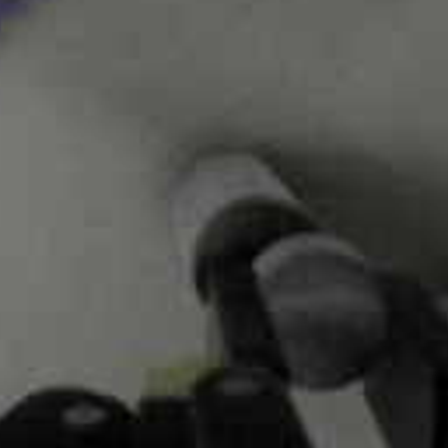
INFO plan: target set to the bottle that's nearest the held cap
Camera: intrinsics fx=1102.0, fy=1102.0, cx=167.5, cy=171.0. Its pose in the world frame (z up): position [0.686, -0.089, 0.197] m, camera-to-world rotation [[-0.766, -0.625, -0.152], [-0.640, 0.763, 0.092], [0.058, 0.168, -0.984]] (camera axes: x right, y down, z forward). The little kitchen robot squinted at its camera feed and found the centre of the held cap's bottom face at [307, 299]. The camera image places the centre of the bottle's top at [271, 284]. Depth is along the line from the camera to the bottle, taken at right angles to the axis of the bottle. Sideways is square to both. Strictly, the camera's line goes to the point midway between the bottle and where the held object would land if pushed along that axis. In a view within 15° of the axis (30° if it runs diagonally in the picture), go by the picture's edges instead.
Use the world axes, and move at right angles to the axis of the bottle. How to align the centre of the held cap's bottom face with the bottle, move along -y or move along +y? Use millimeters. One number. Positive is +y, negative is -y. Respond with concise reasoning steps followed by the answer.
Move right ≈ -3.7 mm, along [-0.33, -0.95, 0.00]
Move to the far side ≈ -2.9 mm, along [-0.95, 0.33, 0.00]
y: -3.7 × -0.95 + -2.9 × 0.33 = 2.6 mm
Answer: 2.6

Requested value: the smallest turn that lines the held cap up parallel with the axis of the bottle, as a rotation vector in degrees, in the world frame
[0, 0, 0]

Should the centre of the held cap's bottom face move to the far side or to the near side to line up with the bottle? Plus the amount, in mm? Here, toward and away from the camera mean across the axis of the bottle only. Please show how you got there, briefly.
Leading end at [307, 299], bottle at [271, 284]
Gap along the axis ≈ 6.7 mm
Pushed straight on, it lands at [300, 288]
Its miss has a component of 17.3 px to the far side
Scale that way ≈ 5.86 px/mm
Offset = 17.3 / 5.86 = 3.0 mm
Answer: 3.0 mm to the near side

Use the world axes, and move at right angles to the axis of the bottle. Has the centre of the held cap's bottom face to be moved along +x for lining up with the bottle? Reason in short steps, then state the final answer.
Move right ≈ -3.7 mm, along [-0.33, -0.95, 0.00]
Move to the far side ≈ -2.9 mm, along [-0.95, 0.33, 0.00]
x: -3.7 × -0.33 + -2.9 × -0.95 = 4.0 mm
Answer: Yes

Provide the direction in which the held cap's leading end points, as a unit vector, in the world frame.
[-0.01, 0.01, -1.00]
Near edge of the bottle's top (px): [247, 243]
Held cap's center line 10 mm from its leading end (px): [319, 317]
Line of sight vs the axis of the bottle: 18°
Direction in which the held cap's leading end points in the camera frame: [-0.06, -0.16, 0.99]
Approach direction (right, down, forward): [-0.06, -0.17, 0.98]
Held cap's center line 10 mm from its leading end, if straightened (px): [319, 318]
